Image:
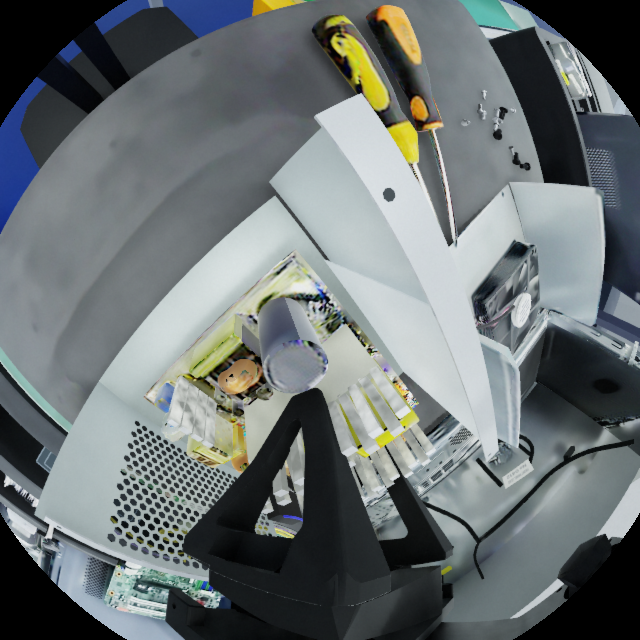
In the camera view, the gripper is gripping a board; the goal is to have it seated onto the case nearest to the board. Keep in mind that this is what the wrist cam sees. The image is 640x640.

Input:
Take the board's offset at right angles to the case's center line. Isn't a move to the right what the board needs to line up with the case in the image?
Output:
No

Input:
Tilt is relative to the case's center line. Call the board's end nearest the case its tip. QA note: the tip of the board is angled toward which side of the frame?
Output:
Right

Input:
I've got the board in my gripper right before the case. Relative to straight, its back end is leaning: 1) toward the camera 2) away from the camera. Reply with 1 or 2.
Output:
2

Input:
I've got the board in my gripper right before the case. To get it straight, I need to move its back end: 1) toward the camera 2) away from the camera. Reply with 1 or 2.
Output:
1

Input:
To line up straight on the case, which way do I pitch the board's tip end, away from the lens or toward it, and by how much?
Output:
Away from the lens, 4°

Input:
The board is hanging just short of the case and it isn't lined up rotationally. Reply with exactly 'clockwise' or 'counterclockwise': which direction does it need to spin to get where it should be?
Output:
clockwise

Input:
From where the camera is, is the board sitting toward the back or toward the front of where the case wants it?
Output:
back
